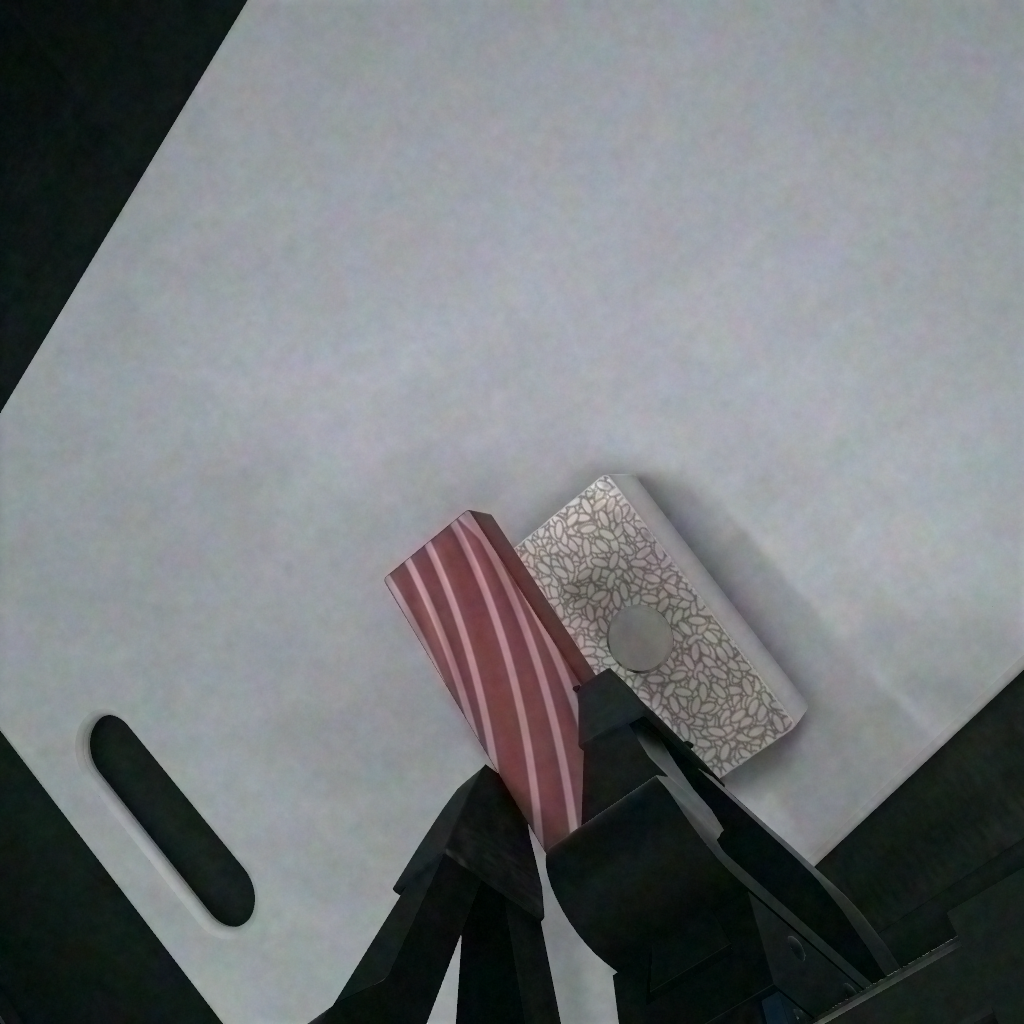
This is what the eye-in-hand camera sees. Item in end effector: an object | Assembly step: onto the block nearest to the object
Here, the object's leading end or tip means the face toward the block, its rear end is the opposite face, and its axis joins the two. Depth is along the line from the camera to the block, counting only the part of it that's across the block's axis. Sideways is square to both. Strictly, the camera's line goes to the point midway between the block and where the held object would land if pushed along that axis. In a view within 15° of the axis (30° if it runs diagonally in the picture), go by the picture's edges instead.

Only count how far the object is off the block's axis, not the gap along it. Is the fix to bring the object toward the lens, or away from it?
Toward the lens, 9.9 mm.

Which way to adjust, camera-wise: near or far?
Near.

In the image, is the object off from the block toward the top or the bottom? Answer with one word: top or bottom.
bottom

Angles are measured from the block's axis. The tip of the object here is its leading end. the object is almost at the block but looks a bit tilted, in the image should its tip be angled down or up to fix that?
its tip should be angled up.

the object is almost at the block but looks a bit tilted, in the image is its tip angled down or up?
its tip is angled down.

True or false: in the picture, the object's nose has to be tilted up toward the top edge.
True
